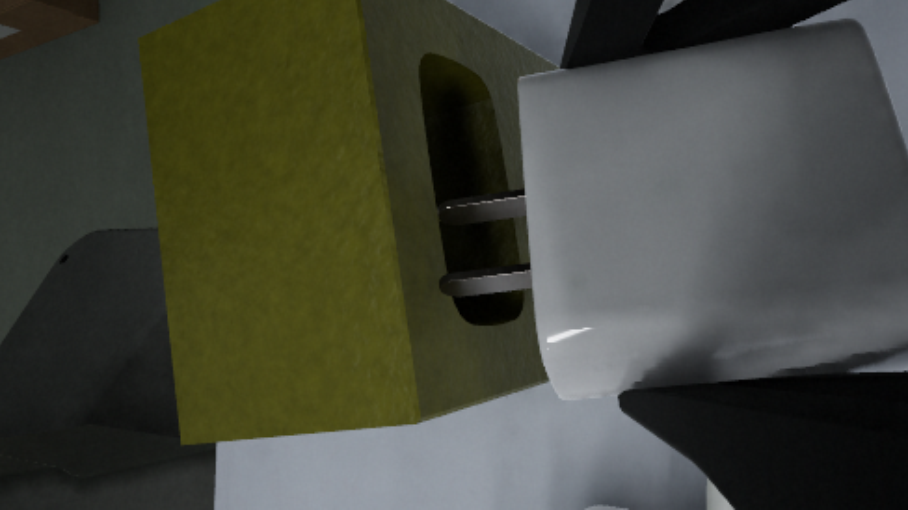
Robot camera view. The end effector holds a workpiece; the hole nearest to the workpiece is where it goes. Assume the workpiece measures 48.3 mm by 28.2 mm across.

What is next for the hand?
Tilt the workpiece's rear end 5° toward the top of the picture and 16° toward the viewer, pivoting on its leading end. Roll it 21° anticlockwise, as seen from its rear end. Move the workpiece 9 mm toward the top of the picture and 27 mm away from the viewer. Then guide it straight in.
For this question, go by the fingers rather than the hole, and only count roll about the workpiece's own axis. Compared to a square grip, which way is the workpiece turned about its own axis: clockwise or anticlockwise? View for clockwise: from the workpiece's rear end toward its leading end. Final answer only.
clockwise
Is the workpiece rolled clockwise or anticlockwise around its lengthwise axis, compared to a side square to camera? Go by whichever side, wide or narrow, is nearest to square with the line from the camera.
clockwise
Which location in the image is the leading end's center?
[439, 250]
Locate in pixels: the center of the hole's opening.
[474, 190]
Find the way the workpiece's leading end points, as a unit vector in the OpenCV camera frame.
[-0.96, 0.13, 0.23]
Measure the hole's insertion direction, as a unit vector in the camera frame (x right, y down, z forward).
[-0.85, 0.19, 0.49]
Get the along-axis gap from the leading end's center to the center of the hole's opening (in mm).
5
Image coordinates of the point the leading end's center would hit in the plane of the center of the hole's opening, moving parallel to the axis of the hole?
[414, 255]
